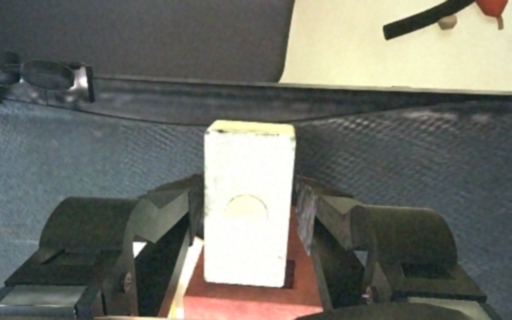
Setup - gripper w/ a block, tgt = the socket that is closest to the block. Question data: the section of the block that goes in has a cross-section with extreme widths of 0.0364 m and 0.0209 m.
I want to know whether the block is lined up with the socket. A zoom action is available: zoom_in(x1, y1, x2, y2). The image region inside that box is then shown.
zoom_in(90, 70, 340, 320)
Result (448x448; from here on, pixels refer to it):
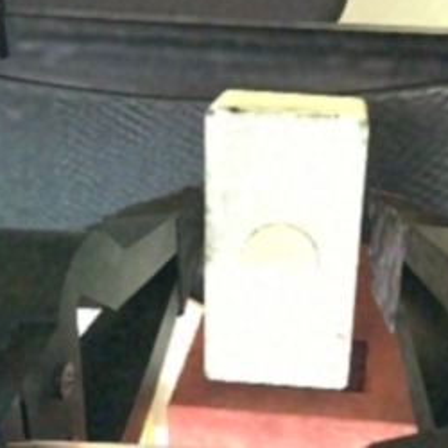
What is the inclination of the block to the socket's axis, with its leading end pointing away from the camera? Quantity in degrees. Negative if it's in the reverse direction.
-2
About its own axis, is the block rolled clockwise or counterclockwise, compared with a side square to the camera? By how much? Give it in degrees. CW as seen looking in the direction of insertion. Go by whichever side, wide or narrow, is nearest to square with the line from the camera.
5 degrees clockwise
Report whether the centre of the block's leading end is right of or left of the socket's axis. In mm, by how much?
6 mm left
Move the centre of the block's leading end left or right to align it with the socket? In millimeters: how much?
6 mm right
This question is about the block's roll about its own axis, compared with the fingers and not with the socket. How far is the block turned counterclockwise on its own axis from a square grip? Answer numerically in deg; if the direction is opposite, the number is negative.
-4
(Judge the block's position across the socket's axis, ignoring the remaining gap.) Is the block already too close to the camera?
Yes
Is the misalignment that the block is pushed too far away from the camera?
No
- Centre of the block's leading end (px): (279, 360)
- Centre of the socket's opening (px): (300, 360)
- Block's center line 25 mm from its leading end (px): (281, 276)
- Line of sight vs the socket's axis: 53 degrees
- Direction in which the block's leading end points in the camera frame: [-0.03, 0.95, 0.30]
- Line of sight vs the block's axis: 55 degrees
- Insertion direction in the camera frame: [-0.04, 0.94, 0.33]
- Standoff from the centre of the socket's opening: 3 mm
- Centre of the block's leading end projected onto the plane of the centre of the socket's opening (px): (279, 371)
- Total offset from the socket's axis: 8 mm
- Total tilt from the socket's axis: 2 degrees
